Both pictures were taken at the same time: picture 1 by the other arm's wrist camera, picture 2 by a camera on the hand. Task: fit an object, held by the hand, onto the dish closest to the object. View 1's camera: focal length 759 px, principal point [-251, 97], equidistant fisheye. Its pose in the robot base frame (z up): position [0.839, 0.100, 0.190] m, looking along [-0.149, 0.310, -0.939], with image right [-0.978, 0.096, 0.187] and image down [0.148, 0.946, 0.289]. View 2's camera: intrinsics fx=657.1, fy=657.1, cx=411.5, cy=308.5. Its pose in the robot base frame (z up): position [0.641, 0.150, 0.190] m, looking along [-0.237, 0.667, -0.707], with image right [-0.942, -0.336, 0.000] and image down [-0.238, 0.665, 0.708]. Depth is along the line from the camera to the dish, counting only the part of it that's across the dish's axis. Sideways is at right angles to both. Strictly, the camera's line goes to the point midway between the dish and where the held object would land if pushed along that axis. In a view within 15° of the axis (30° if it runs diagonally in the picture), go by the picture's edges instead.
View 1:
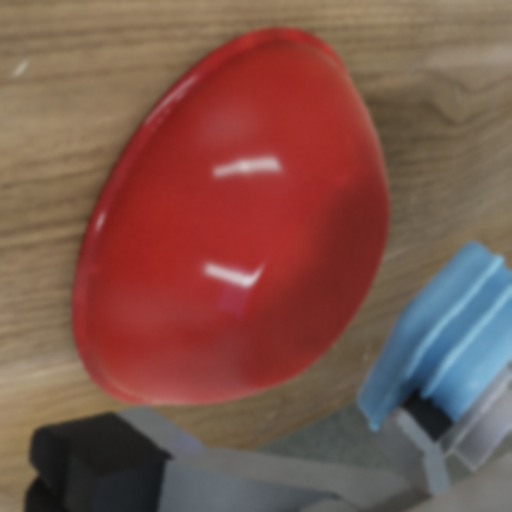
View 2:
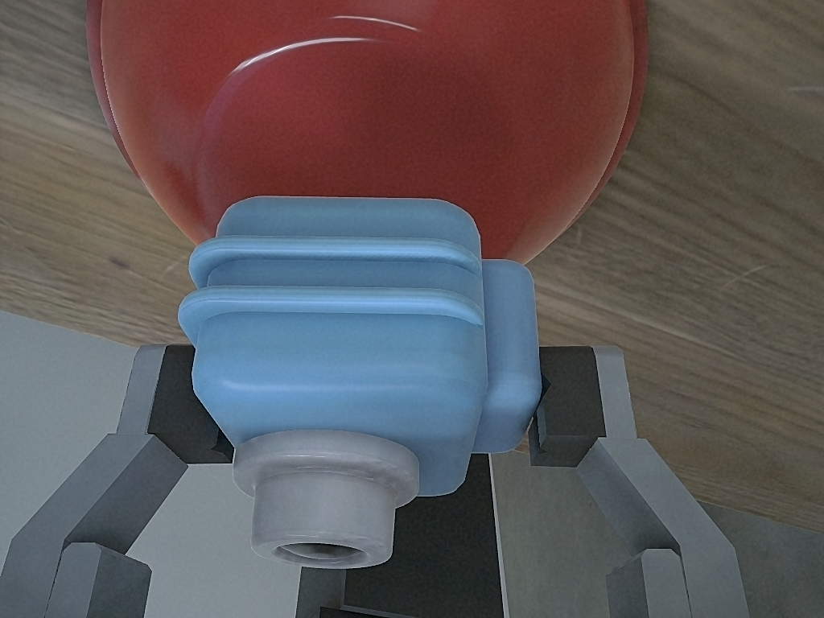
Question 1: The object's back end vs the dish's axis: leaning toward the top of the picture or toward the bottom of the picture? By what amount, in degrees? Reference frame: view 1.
down, 9.4°

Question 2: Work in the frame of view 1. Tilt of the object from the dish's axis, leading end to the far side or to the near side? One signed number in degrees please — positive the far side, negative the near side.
-11.4

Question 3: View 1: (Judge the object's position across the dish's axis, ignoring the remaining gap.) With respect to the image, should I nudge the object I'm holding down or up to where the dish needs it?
down

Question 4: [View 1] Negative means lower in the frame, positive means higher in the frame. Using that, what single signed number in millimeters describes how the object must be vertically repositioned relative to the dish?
-6.5 mm

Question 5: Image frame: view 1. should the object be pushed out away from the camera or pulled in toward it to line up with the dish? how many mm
pushed out away from the camera, 4.8 mm

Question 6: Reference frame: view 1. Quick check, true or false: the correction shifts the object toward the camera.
False
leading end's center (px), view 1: [411, 321]
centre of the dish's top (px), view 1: [322, 284]
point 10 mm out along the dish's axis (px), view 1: [341, 297]
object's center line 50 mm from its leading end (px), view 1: [509, 423]
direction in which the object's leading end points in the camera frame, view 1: [-0.28, -0.50, 0.82]
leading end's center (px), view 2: [359, 284]
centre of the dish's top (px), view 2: [361, 196]
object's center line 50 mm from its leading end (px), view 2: [343, 539]
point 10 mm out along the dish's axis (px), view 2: [359, 219]
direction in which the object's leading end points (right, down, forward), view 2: [0.01, -0.86, 0.50]
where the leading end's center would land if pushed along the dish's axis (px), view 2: [369, 170]
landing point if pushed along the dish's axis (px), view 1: [326, 265]
